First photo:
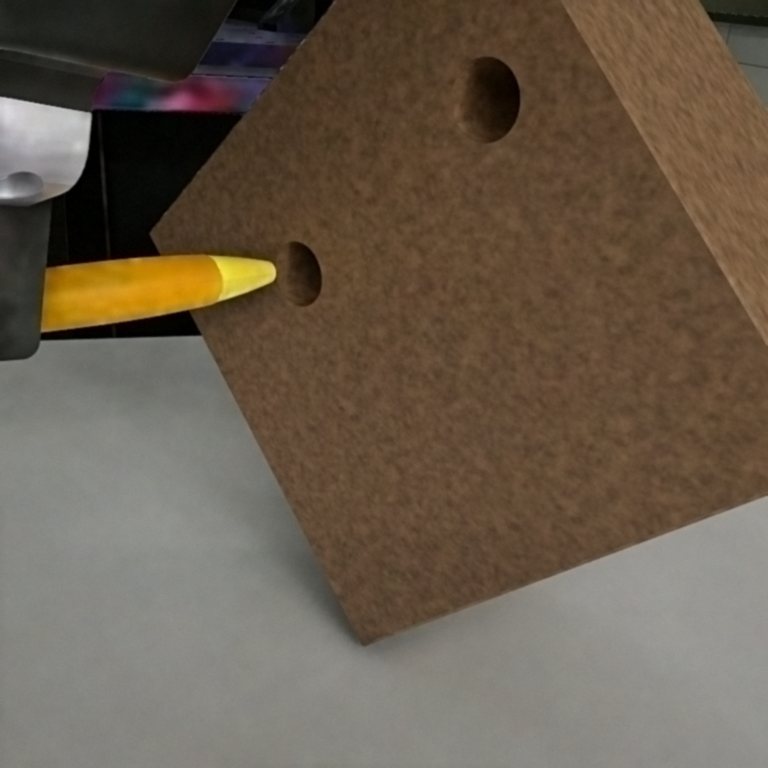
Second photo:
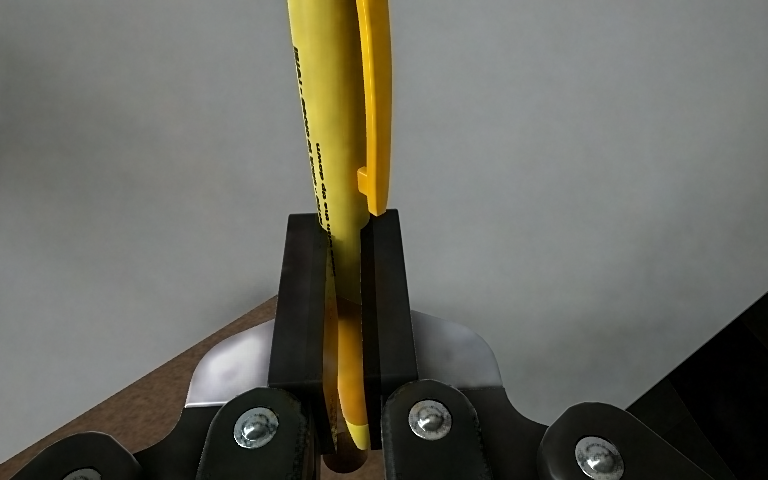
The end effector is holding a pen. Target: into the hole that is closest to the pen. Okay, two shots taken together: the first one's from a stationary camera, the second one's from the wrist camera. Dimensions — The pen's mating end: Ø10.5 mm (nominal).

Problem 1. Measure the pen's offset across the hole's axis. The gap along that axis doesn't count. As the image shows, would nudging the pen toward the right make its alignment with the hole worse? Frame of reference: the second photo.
Yes

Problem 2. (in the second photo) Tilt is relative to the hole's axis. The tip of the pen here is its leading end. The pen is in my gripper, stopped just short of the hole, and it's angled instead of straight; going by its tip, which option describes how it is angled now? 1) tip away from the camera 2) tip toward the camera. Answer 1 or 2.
1
